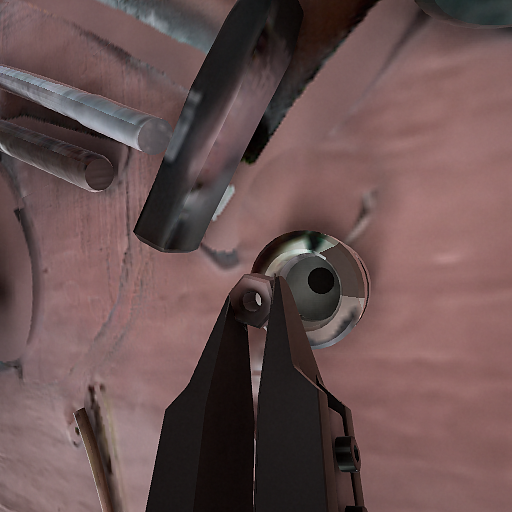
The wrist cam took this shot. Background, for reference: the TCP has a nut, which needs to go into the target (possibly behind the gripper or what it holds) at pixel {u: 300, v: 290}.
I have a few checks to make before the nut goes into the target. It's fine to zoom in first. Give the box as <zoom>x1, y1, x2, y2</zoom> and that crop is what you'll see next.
<zoom>160, 190, 410, 440</zoom>
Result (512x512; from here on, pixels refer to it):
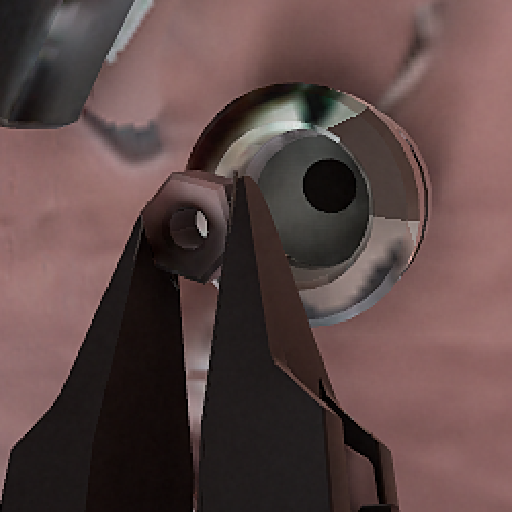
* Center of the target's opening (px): [287, 205]
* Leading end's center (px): [215, 220]
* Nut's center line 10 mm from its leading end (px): [185, 228]
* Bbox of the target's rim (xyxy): [212, 122, 372, 287]
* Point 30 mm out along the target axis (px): [202, 232]
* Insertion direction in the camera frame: [0.44, 0.00, 0.90]
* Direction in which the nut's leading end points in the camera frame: [0.44, 0.02, 0.90]
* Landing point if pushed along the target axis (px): [229, 216]

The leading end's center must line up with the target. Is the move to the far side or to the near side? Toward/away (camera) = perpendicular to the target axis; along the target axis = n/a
Near side

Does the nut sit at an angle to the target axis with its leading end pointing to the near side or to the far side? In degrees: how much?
Far side, 0.4 degrees
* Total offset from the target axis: 10.0 mm
